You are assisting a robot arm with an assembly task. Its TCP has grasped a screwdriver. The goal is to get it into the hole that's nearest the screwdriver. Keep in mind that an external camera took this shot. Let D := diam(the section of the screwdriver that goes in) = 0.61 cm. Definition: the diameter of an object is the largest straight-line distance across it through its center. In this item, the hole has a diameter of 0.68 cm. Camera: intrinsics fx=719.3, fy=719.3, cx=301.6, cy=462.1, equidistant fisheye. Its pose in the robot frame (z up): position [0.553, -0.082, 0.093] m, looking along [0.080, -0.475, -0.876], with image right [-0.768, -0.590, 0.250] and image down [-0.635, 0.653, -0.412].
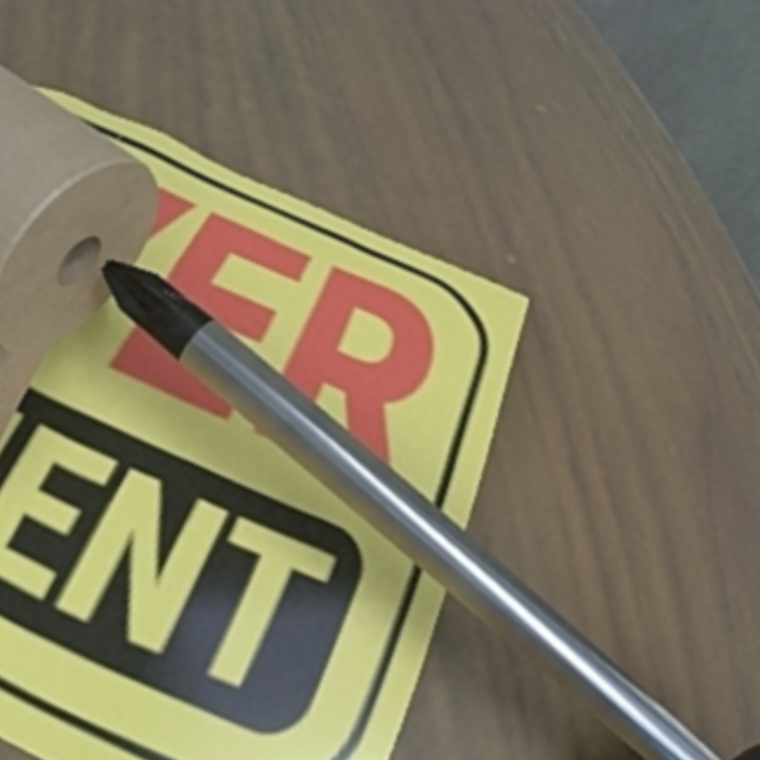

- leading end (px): [106, 264]
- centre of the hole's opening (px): [79, 261]
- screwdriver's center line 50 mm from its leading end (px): [456, 562]
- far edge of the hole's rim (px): [90, 269]
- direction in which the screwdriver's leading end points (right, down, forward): [-0.76, -0.65, 0.03]
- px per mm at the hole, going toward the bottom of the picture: 9.0
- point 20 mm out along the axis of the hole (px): [211, 369]
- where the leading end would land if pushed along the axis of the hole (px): [91, 252]
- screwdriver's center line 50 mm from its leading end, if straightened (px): [465, 558]

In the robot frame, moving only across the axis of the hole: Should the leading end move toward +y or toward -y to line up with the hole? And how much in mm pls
+y, 1.8 mm

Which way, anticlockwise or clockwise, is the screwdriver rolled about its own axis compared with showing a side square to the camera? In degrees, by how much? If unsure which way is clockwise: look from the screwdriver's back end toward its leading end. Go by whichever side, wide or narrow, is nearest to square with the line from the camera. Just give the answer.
anticlockwise, 20°

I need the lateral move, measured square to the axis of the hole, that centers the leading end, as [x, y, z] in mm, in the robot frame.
[0.0, 1.8, -0.1]

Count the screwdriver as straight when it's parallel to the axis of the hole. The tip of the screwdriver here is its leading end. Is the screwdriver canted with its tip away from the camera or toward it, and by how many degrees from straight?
Tip toward the camera, 3°

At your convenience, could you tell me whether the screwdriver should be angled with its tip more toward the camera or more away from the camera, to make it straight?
Away

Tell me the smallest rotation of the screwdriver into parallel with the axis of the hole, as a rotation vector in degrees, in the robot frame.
[0, 3, 0]

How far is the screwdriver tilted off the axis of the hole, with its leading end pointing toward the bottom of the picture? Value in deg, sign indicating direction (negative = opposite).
-1

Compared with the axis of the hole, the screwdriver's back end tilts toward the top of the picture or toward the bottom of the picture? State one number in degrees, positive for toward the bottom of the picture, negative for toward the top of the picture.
+1

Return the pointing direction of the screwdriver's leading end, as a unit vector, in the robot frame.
[1.00, 0.01, 0.05]

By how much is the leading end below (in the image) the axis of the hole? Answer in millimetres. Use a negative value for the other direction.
-1.6

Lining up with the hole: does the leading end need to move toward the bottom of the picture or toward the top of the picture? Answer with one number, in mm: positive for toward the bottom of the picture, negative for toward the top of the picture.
+1.6
